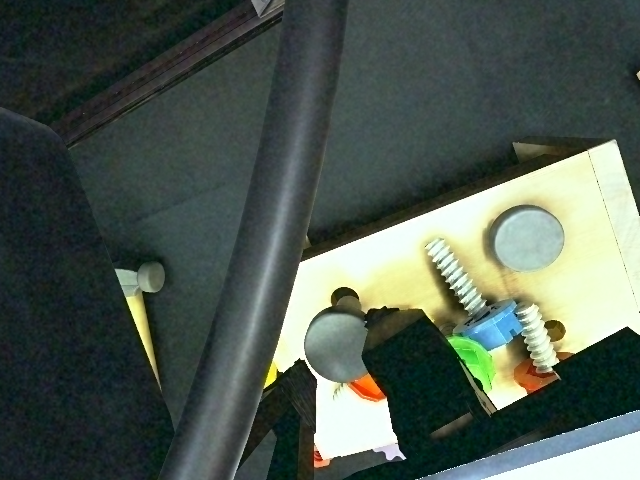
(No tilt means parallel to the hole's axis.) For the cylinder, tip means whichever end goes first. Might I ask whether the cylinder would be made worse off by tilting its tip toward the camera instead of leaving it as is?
No
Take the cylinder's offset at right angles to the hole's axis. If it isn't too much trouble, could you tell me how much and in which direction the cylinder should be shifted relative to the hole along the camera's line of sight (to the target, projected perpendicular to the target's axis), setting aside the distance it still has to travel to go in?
2.0 mm toward the camera
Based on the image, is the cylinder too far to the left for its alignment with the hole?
No
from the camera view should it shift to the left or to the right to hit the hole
to the left
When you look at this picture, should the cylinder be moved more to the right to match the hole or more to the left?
left
